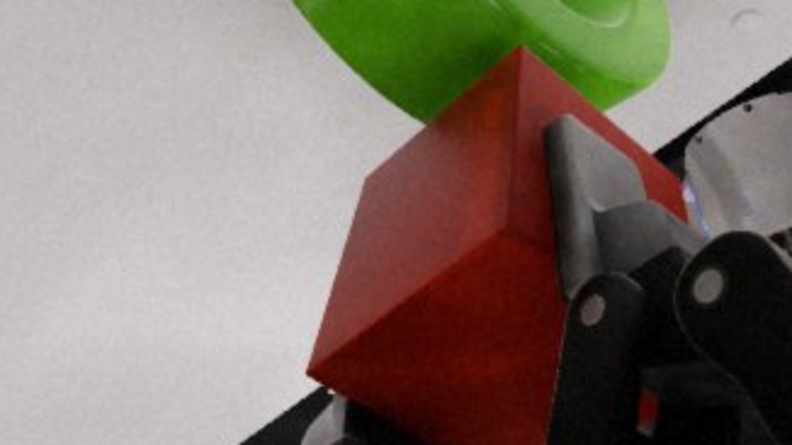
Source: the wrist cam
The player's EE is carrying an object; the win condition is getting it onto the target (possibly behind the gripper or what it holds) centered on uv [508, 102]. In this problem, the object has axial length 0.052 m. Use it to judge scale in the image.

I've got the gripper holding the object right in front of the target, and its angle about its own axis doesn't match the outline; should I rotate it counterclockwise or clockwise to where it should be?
Rotate it 3.8° clockwise.

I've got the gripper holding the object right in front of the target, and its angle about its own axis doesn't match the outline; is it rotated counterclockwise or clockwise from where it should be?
It's rotated 3.8° counterclockwise from where it should be.

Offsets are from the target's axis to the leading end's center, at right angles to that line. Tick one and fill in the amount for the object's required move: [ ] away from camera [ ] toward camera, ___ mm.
Toward camera, 2.1 mm

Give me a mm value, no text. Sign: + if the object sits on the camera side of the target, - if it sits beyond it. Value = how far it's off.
-2.1

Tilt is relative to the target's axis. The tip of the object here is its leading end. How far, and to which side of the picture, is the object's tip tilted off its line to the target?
8.2° to the right

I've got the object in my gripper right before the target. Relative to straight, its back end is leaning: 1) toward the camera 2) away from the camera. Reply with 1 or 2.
1
